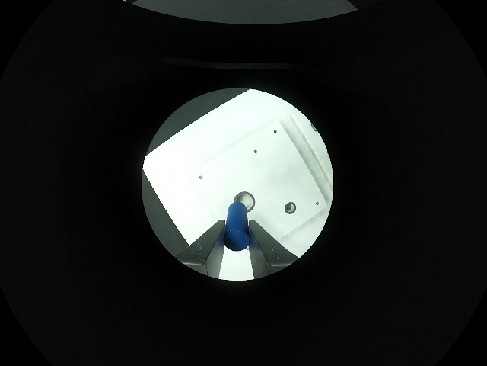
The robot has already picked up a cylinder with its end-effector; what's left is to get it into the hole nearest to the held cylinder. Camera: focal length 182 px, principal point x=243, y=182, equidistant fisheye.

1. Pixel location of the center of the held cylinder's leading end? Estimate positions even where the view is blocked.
x=237, y=210
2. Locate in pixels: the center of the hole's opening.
x=244, y=202
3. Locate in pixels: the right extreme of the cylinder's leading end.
x=246, y=210
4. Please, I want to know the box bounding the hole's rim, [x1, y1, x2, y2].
[236, 194, 252, 210]
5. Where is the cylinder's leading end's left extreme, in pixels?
x=227, y=210
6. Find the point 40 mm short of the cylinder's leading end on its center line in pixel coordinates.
x=236, y=233
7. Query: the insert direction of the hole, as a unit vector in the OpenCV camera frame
[-0.02, -0.04, 1.00]
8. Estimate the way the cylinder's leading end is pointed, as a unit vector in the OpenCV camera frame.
[-0.02, -0.23, 0.97]
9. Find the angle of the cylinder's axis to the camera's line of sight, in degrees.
22.1 degrees
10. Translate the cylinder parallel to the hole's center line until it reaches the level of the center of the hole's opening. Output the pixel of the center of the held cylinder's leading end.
x=237, y=204
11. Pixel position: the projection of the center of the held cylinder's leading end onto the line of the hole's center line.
x=245, y=207
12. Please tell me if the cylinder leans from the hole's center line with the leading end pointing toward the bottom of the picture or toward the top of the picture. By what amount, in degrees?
Up, 11.1 degrees
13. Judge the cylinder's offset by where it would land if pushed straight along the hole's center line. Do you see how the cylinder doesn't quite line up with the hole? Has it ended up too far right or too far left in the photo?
It's ended up too far left.
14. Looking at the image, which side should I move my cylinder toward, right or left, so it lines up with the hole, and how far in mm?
Right, 7 mm
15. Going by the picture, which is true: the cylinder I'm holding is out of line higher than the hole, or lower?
lower
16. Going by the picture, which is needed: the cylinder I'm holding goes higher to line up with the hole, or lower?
higher
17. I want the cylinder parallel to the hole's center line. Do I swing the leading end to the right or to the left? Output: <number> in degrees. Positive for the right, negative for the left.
-0.1
